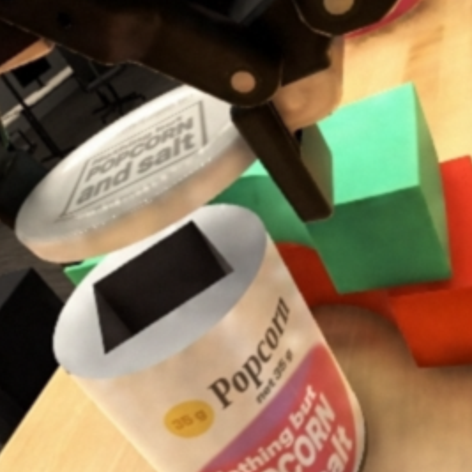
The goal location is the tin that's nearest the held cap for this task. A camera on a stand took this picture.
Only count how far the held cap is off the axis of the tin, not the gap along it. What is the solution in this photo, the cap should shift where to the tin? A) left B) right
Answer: A

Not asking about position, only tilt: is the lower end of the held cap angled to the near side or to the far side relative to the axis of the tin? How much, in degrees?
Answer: 1° to the far side

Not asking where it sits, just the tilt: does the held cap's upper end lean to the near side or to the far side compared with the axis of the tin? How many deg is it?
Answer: 1° to the near side

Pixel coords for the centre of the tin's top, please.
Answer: (153, 277)

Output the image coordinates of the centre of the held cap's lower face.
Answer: (150, 166)

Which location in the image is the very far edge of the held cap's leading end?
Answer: (125, 140)

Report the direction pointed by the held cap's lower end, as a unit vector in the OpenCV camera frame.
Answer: [0.48, 0.76, 0.44]

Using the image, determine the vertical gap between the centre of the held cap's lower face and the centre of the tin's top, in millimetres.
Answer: 31.0

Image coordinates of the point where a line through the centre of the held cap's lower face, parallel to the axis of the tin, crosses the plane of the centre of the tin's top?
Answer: (203, 249)
